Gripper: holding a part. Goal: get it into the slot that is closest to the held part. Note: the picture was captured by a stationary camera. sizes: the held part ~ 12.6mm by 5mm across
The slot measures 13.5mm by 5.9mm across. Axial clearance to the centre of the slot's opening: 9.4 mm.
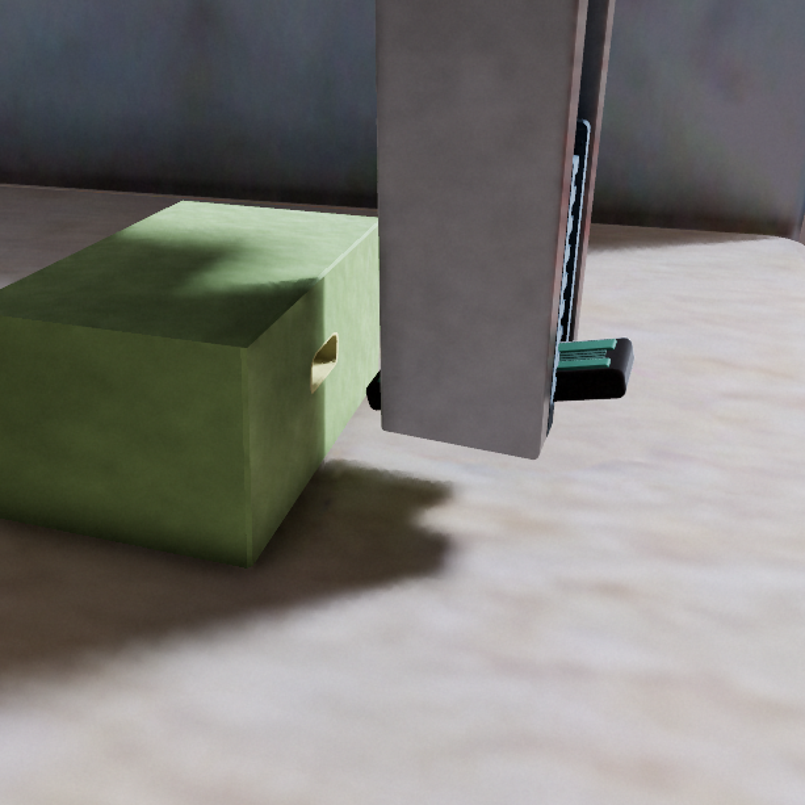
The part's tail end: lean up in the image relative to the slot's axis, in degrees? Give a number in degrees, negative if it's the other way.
11

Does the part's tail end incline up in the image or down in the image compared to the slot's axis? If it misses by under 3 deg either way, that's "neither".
Up

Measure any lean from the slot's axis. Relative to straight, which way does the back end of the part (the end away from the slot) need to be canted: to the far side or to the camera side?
Far side

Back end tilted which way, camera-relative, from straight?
Toward the camera.

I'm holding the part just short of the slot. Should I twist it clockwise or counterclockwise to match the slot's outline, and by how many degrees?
Clockwise, 5 degrees.

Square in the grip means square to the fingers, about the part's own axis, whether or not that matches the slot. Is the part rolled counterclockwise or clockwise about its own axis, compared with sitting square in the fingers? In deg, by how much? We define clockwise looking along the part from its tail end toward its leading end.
Counterclockwise, 1 deg

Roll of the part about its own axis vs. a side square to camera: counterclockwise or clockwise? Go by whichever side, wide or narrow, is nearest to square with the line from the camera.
Counterclockwise
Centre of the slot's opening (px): (325, 360)
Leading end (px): (378, 382)
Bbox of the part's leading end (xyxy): [361, 353, 394, 413]
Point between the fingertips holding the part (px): (482, 392)
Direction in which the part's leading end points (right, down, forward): [-0.89, 0.07, 0.46]
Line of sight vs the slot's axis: 74 deg
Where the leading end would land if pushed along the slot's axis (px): (324, 375)
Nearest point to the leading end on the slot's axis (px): (379, 367)
